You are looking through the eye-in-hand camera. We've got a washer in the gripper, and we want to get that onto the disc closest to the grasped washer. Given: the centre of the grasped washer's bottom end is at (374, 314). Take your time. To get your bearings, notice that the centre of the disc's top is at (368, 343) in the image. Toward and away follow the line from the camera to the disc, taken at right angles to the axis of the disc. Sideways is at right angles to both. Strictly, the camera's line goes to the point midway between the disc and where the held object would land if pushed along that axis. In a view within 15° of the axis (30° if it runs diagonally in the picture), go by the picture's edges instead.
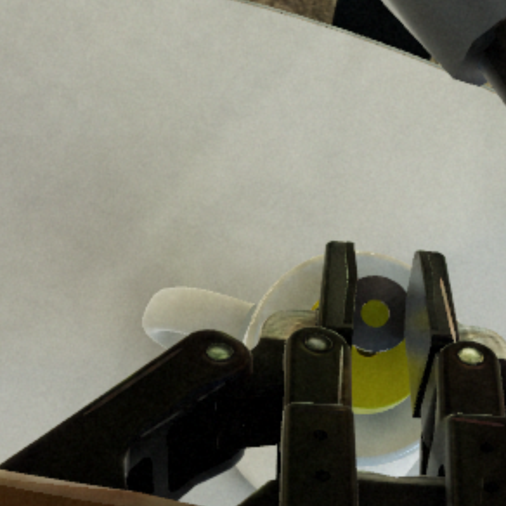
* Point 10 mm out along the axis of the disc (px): (373, 334)
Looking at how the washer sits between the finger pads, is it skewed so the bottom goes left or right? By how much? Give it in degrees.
Hard to tell from this view: somewhere between 33° left and 17° right. I'd look again from closer, or from another side.
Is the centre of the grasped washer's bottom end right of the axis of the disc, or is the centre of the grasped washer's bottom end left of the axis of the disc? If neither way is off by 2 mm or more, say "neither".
Left
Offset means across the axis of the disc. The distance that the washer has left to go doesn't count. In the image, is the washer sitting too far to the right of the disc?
No
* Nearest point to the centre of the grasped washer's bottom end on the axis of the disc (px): (382, 321)
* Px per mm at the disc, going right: 3.7
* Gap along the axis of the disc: 24.1 mm
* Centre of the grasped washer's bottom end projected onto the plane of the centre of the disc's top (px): (361, 336)
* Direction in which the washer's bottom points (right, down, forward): [-0.12, 0.40, 0.91]
